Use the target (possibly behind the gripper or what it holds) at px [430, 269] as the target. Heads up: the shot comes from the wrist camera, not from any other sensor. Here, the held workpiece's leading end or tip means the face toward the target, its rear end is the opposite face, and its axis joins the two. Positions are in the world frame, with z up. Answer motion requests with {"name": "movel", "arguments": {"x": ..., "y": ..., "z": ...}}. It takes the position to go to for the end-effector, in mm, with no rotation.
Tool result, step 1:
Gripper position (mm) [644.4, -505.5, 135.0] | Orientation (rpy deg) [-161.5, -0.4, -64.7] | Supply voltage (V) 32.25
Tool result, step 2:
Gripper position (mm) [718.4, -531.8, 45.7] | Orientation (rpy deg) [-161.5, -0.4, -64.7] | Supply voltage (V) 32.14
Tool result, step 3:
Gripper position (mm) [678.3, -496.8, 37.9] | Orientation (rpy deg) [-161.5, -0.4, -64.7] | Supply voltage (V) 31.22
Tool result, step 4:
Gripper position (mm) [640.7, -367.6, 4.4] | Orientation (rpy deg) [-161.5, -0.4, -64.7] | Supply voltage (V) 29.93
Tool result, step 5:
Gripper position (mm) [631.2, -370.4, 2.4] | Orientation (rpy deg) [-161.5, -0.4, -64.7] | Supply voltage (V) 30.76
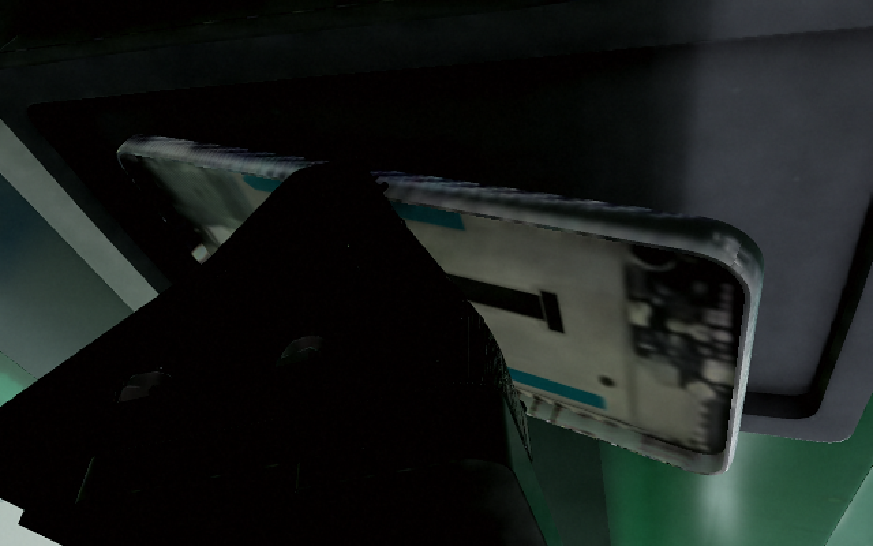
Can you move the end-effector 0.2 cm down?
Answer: {"name": "movel", "arguments": {"x": 631.2, "y": -370.4, "z": 0.4}}
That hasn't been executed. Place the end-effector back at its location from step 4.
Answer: {"name": "movel", "arguments": {"x": 640.7, "y": -367.6, "z": 4.4}}
